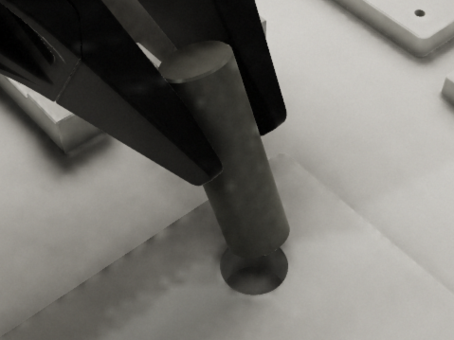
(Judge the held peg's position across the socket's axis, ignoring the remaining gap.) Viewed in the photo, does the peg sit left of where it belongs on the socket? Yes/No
No

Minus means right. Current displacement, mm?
-1.1 mm

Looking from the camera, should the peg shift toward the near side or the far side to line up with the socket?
Near side

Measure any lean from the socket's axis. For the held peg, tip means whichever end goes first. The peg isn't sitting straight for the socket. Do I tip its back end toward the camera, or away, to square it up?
Toward

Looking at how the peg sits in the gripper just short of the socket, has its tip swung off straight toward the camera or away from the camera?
Its tip has swung 14° toward the camera.

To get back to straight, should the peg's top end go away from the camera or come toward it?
Toward

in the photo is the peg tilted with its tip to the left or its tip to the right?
right
